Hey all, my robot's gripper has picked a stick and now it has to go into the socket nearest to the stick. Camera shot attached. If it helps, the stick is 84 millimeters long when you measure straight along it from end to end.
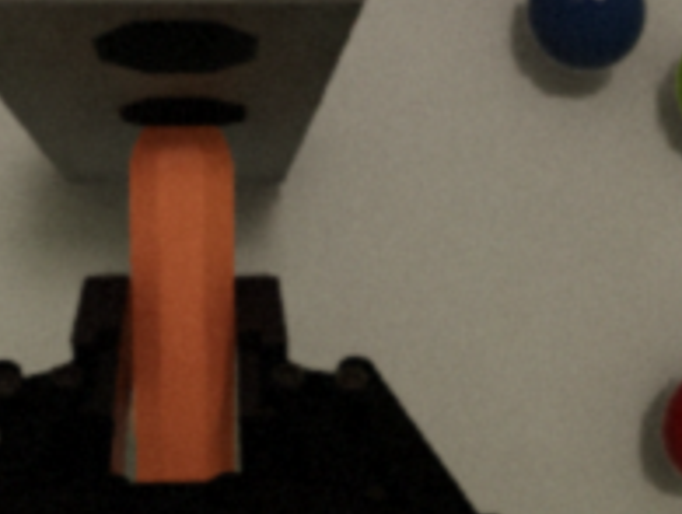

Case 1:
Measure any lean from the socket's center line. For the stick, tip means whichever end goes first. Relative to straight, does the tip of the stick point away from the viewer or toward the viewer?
toward

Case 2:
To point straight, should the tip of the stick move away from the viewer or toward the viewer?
away

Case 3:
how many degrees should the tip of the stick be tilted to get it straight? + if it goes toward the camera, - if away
-14°
